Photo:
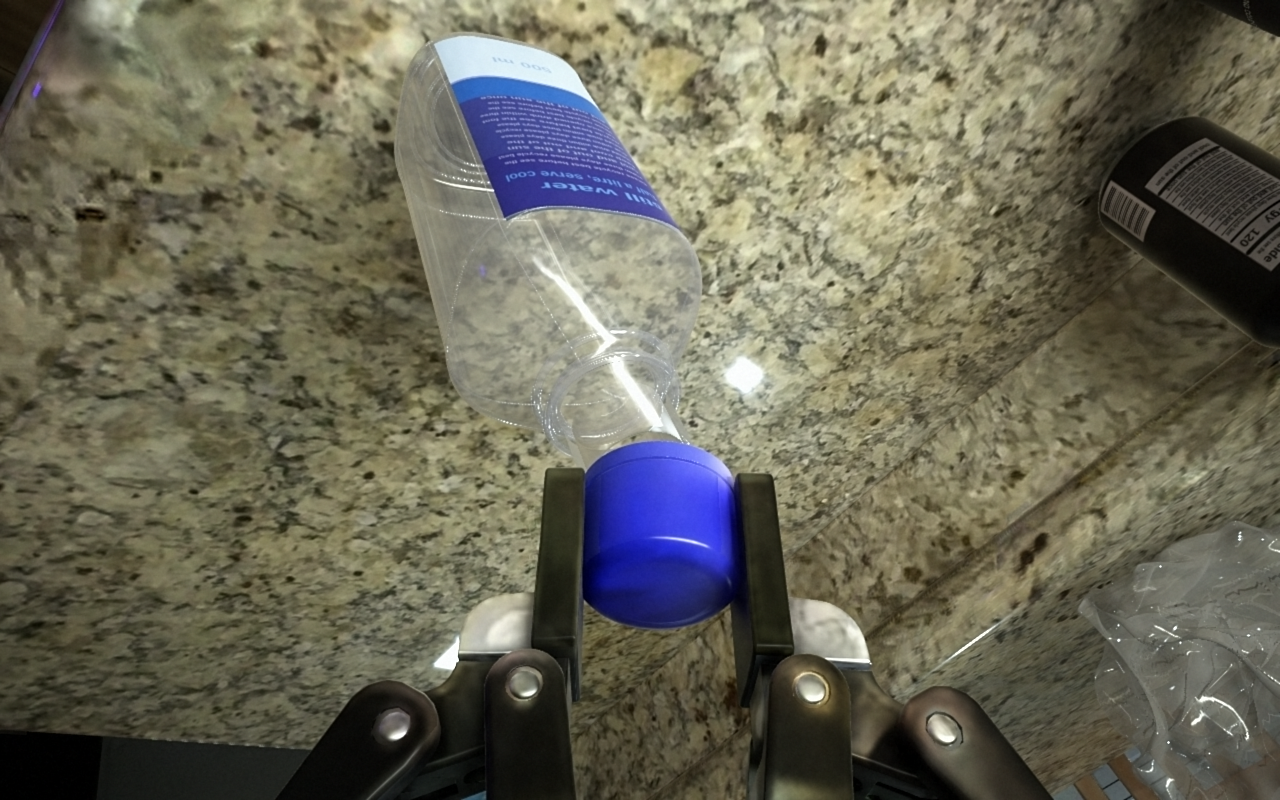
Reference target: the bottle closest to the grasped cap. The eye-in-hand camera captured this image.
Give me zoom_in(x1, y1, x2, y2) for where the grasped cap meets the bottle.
zoom_in(450, 290, 820, 660)
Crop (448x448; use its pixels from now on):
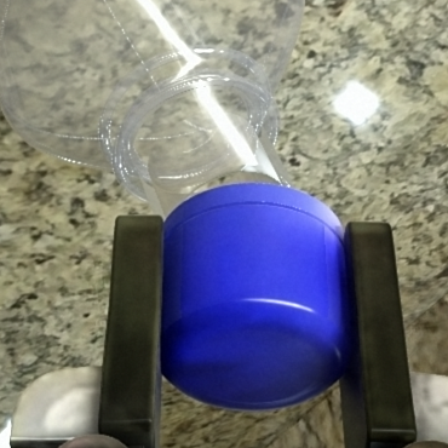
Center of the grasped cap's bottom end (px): (251, 244)
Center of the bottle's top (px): (229, 216)
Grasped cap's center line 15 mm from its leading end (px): (252, 320)
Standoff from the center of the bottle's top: 12.7 mm
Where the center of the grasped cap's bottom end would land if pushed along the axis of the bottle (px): (227, 190)
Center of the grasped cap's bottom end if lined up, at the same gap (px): (253, 269)
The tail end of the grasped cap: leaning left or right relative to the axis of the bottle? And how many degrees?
18° left
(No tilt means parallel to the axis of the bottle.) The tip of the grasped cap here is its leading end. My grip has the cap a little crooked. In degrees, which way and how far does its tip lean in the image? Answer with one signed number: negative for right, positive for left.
-18°
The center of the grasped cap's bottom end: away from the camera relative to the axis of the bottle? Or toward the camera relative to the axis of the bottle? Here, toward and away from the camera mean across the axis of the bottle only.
Toward
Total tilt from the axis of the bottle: 19°
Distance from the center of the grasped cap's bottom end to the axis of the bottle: 7.0 mm
